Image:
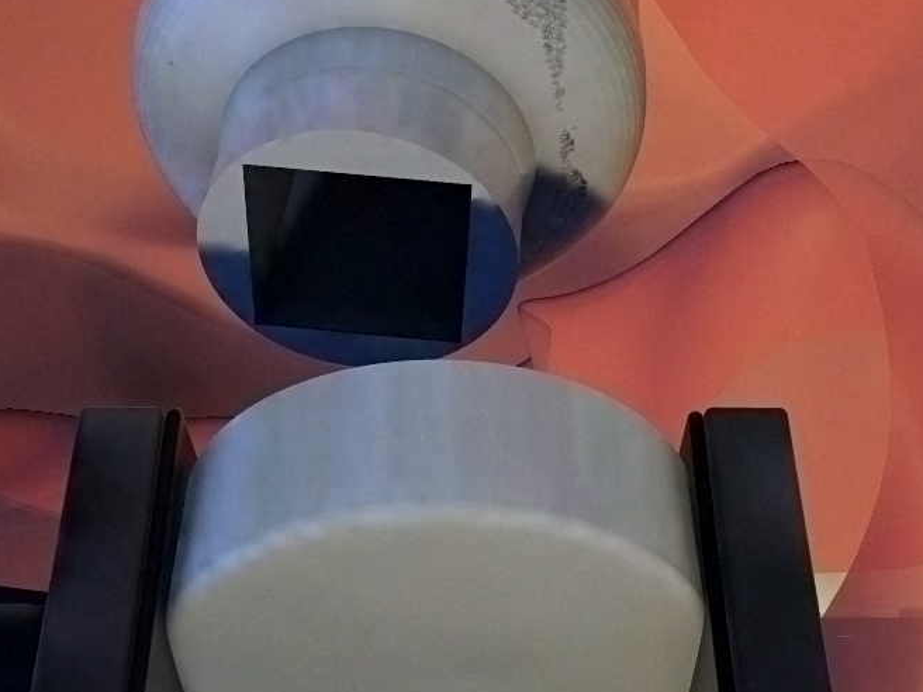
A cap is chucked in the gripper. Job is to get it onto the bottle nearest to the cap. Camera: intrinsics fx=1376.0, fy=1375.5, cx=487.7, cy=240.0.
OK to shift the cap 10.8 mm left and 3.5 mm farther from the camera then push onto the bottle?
No. Tilt the cap's rear end 5 deg left, pivoting on its leading end. Then make that move, and guide it straight on.
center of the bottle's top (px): [357, 258]
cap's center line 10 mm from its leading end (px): [439, 639]
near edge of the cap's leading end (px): [478, 361]
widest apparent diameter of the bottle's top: 325 px
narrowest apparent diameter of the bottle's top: 231 px
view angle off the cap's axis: 57 deg
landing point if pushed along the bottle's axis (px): [473, 251]
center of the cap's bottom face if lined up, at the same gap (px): [300, 527]
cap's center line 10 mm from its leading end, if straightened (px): [427, 635]
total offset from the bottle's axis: 11.3 mm
